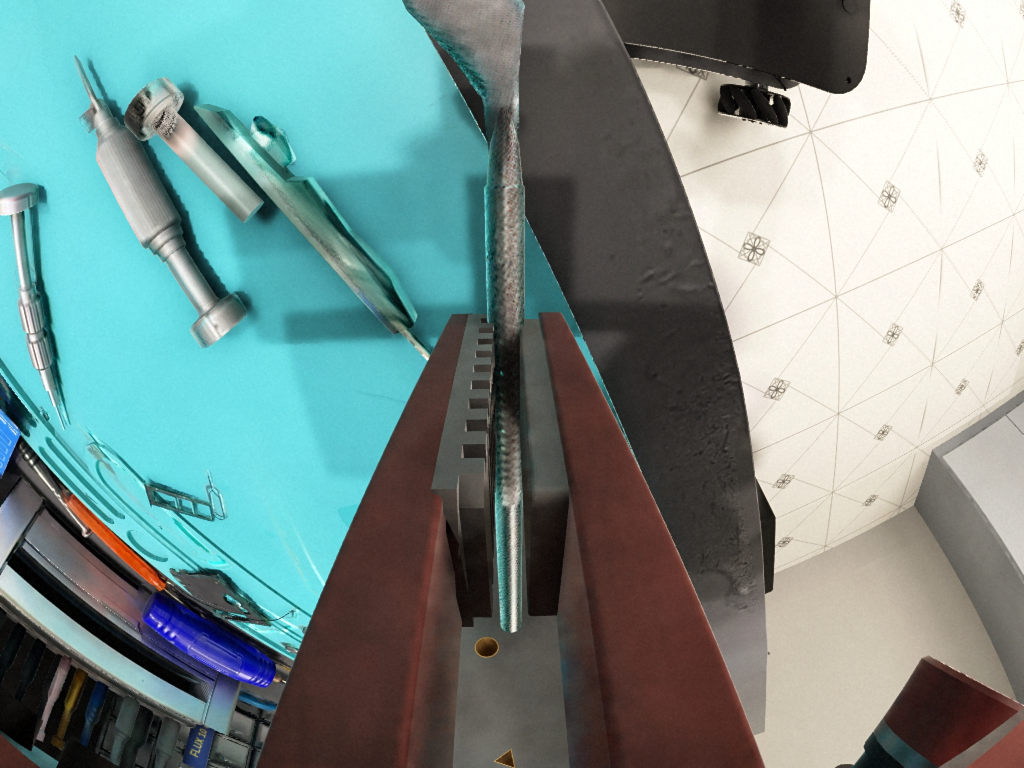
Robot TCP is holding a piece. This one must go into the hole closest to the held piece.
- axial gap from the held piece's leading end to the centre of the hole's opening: 15.3 mm
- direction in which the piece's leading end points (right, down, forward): [0.01, 0.88, 0.47]
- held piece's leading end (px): (511, 625)
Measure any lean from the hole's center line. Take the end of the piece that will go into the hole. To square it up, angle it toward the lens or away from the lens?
Away from the lens
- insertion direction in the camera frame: [0.02, 0.82, 0.57]
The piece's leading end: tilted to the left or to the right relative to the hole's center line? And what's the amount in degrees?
1° left
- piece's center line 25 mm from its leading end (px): (510, 566)
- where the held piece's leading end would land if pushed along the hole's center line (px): (512, 646)
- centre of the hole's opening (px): (486, 647)
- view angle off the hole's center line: 22°
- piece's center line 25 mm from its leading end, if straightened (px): (508, 577)
